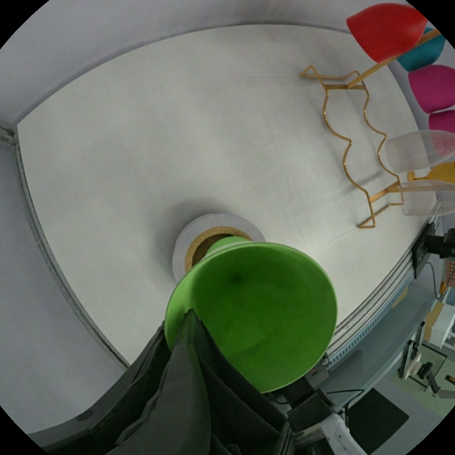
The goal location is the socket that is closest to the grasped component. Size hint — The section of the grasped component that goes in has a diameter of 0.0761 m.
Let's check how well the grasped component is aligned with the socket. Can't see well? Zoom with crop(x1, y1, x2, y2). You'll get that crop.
crop(130, 160, 370, 400)
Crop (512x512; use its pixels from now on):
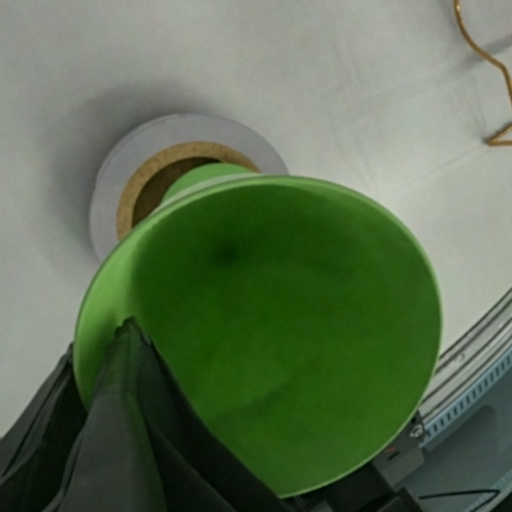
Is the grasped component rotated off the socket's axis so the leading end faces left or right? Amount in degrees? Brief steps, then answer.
Leading end at [221, 227]
50 mm back along its center line: [228, 247]
If it were straight, that would be at [247, 254]
The difference has a component of 18.9 px left
At about 2.03 px/mm, that's 18.9 / 2.03 = 9.3 mm
Its tail end leans asin(9.3 / 50) = 11° that way, so its leading end points right
Answer: Right, 11°
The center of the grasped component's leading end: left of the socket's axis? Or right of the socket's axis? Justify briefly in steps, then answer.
Leading end at [221, 227], socket at [198, 222]
Gap along the axis ≈ 9.1 mm
Pushed straight in, it lands at [217, 224]
Its miss has a component of 18.8 px right
Scale that way ≈ 1.62 px/mm
Offset = 18.8 / 1.62 = 11.6 mm
Answer: Right
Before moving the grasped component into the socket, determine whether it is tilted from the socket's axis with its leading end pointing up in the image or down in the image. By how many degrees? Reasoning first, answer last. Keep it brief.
Leading end at [221, 227]
50 mm back along its center line: [228, 247]
If it were straight, that would be at [247, 254]
The difference has a component of 8.3 px up in the image
At about 1.99 px/mm, that's 8.3 / 1.99 = 4.2 mm
Its tail end leans asin(4.2 / 50) = 5° that way, so its leading end points down in the image
Answer: Down, 5°
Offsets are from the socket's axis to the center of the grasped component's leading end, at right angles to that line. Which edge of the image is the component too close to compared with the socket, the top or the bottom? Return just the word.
bottom
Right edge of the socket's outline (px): [261, 218]
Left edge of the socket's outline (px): [131, 226]
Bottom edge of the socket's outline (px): [198, 284]
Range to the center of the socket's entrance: 25.6 cm
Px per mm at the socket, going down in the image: 1.6
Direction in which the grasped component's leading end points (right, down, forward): [-0.04, 0.01, 1.00]
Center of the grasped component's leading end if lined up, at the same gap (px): [201, 226]
